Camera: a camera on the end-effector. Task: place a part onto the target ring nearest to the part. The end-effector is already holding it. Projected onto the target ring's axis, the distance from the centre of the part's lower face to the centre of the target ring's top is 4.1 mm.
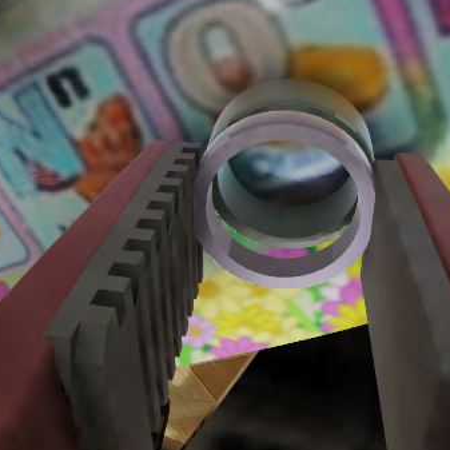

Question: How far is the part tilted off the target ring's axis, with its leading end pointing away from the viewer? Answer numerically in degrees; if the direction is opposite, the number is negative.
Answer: +7

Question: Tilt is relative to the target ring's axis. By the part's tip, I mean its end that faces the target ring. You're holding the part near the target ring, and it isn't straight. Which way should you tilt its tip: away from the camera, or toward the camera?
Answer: toward

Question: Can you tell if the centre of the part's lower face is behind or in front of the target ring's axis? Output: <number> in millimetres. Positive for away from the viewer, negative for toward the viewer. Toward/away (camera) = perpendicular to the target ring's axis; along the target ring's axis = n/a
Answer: -0.3

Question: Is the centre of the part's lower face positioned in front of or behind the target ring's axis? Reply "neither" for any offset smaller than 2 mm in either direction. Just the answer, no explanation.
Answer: neither
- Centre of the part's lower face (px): (284, 196)
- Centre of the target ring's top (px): (288, 181)
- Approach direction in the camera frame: [0.04, -0.46, 0.89]
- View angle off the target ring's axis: 32°
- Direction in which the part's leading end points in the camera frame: [0.03, -0.35, 0.94]
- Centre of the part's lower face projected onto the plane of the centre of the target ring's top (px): (286, 179)
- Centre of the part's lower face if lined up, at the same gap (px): (287, 198)
